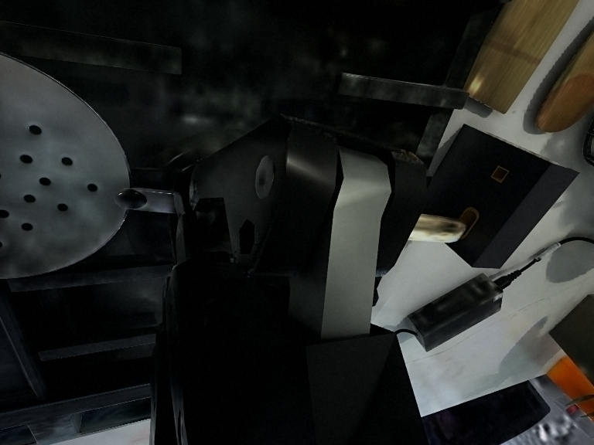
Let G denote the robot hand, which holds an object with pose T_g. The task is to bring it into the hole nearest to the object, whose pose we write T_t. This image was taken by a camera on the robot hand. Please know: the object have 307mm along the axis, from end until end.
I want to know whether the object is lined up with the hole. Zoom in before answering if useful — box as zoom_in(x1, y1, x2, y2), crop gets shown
zoom_in(400, 180, 500, 280)
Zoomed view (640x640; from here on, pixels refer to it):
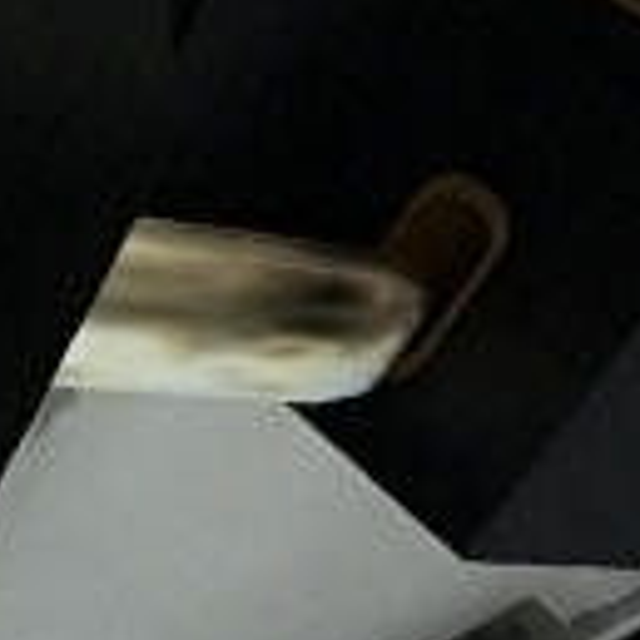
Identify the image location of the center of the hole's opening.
(419, 277)
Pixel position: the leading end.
(384, 331)
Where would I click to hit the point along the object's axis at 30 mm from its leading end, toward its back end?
(222, 312)
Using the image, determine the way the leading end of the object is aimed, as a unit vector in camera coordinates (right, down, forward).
[0.86, 0.08, 0.51]
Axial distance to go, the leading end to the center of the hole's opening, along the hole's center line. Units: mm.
1.0 mm
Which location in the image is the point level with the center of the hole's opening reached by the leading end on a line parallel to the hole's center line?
(390, 331)
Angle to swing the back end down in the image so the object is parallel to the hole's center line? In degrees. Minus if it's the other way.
0
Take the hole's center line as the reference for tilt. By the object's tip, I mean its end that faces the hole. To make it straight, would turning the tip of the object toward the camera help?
Yes
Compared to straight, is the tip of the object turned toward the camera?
No
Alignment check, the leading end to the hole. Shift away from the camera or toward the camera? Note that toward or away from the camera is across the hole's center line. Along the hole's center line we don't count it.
toward
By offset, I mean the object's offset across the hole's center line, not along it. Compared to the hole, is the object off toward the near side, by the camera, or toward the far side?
Toward the far side, 2.5 mm.
